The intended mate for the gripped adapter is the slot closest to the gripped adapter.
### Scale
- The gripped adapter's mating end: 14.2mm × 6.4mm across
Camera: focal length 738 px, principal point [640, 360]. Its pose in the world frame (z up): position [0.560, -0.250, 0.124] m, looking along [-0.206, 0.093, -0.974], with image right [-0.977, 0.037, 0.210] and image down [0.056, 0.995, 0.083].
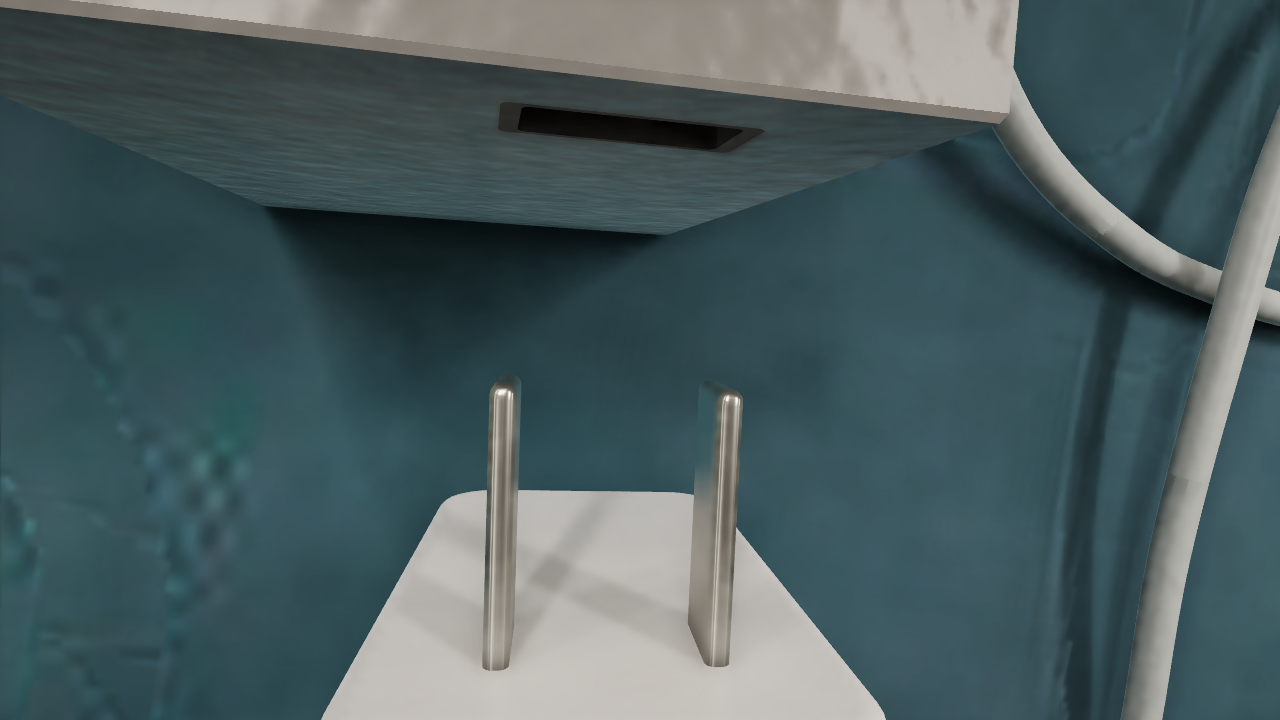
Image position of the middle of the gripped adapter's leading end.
[615, 382]

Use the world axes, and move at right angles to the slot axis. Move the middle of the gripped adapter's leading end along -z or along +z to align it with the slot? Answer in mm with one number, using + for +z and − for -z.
-9

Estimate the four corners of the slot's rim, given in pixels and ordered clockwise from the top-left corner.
[522, 106], [745, 129], [713, 150], [516, 130]

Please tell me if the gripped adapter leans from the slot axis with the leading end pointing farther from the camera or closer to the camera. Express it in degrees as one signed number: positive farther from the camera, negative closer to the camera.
0

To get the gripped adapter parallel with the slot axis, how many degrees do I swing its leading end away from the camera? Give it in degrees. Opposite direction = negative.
0

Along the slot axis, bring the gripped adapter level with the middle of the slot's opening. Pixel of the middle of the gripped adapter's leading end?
[629, 93]

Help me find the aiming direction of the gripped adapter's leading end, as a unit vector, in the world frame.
[-0.08, -1.00, 0.00]

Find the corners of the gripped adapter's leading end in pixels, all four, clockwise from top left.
[497, 373], [720, 379], [745, 391], [488, 384]

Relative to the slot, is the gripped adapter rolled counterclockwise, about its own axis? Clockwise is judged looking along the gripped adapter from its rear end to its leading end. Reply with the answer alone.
Yes

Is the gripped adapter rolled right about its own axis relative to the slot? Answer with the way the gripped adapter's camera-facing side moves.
No

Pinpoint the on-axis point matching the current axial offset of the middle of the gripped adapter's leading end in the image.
[615, 368]

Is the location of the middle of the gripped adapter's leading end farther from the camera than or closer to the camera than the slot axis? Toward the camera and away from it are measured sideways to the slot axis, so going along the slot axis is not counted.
Closer

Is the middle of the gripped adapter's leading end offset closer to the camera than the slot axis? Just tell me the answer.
Yes

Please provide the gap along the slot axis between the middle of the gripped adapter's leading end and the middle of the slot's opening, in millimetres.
17

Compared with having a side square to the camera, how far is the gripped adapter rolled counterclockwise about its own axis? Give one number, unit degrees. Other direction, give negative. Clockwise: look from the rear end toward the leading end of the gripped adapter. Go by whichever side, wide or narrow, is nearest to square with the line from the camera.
-5

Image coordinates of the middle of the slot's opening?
[627, 130]

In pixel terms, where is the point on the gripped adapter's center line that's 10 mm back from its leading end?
[608, 546]

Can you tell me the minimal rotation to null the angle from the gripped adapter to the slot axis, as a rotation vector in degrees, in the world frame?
[0, 0, 0]

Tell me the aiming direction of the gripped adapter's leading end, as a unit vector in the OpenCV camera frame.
[0.04, -1.00, -0.07]

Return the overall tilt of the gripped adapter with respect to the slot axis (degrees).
1
